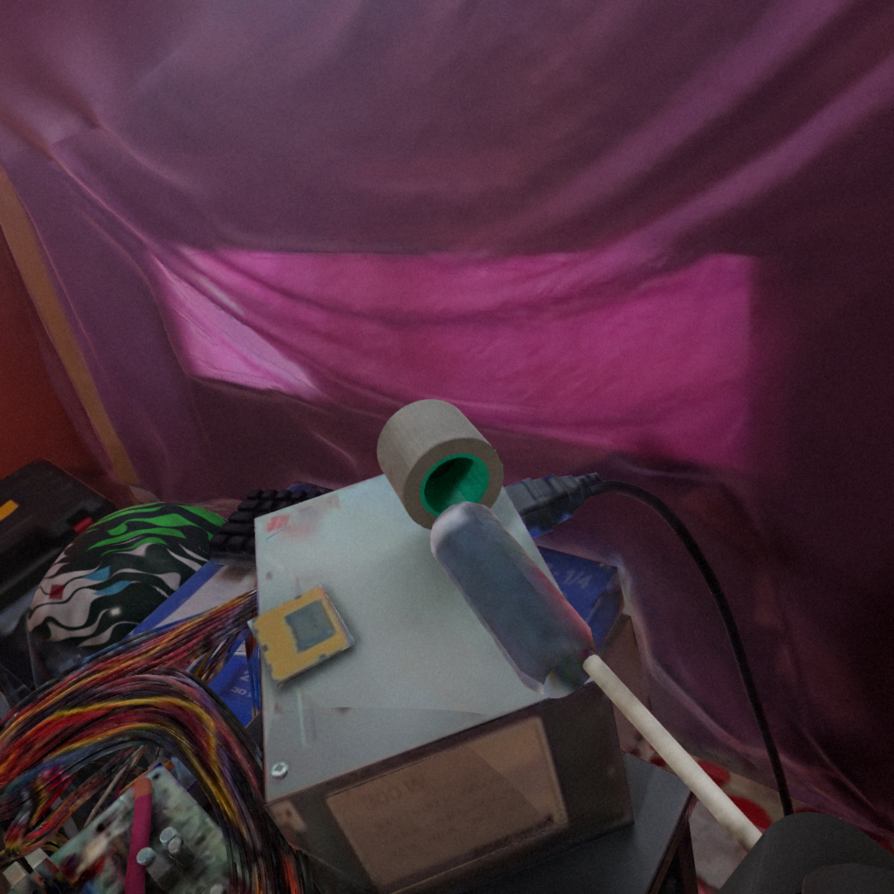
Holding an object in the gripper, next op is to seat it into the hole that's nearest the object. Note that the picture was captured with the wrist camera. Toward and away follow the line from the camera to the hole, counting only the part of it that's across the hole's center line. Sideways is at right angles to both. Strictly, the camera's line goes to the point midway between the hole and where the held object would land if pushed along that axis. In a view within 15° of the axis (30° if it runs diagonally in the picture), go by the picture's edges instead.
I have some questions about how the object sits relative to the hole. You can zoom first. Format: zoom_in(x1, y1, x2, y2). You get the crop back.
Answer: zoom_in(280, 370, 610, 700)
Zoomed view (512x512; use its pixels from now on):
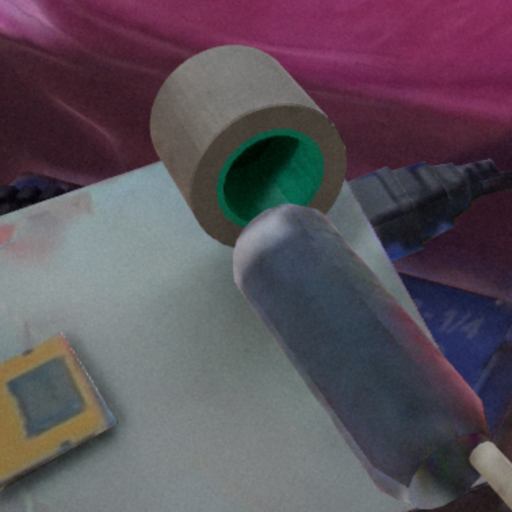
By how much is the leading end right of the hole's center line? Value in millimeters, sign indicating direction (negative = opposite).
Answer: -7
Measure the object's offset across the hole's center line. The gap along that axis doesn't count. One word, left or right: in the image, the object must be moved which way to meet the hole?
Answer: right
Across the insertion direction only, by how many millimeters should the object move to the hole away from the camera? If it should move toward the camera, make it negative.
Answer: +14 mm
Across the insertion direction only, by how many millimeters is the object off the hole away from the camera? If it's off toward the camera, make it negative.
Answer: -14 mm
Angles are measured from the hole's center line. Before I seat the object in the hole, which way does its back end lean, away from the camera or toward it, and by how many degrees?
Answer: Away from the camera, by 7.7 degrees.
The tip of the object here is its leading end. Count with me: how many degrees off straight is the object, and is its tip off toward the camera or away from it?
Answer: 7.7 degrees, toward the camera.
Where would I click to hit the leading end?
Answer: [272, 238]
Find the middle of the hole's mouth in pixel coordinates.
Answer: [271, 179]
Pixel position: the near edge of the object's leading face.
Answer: [252, 212]
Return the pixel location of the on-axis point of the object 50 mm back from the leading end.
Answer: [410, 409]
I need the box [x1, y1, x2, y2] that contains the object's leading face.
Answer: [230, 200, 312, 276]
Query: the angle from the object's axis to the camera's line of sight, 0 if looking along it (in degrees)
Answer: 47.2°
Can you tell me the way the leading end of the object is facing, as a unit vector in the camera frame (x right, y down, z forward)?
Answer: [-0.46, -0.50, 0.74]
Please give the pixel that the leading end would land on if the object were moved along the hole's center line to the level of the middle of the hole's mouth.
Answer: [217, 158]
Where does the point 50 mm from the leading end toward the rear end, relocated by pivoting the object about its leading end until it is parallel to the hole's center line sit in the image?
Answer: [381, 399]
